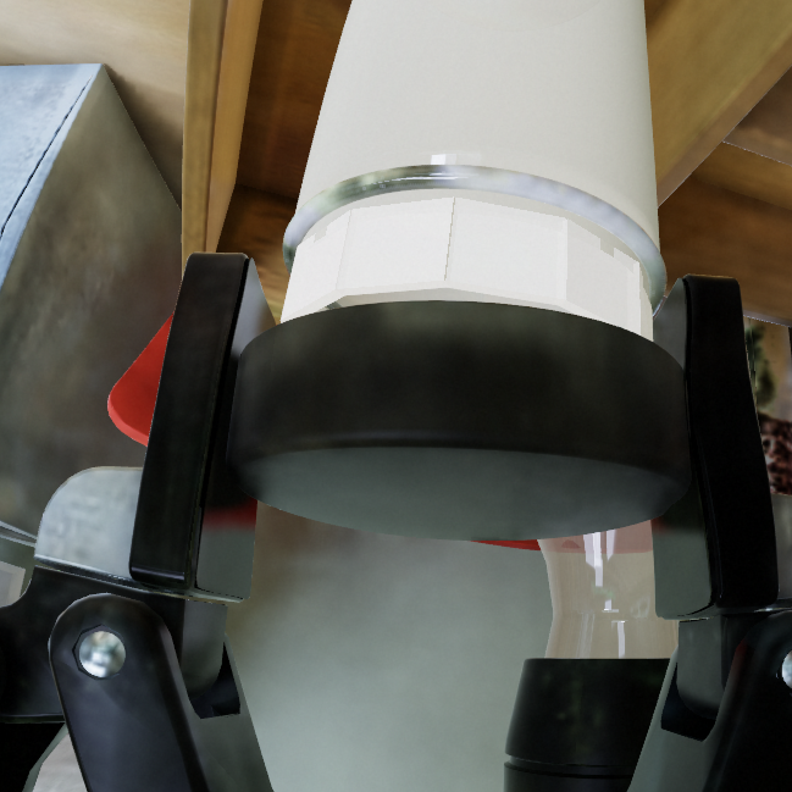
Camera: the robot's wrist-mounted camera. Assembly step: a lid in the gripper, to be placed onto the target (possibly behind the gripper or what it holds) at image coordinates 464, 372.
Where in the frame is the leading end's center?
(461, 394)
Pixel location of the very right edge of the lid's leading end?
(676, 397)
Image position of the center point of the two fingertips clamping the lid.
(464, 283)
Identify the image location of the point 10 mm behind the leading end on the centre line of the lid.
(458, 478)
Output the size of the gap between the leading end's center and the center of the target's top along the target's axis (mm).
3.5 mm
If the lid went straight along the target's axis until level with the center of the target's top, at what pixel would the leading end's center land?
(463, 366)
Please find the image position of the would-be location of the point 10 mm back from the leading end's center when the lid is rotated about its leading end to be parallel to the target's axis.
(453, 477)
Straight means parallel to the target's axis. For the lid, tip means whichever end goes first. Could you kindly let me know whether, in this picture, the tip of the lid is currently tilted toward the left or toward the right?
The tip is tilted toward the left.
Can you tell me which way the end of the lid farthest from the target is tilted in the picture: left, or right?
Right
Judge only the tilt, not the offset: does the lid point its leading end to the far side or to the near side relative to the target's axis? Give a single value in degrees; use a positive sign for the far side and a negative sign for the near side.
-1
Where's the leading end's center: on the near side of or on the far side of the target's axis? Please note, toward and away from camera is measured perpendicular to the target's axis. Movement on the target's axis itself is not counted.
Near side
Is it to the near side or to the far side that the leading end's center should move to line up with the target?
Far side
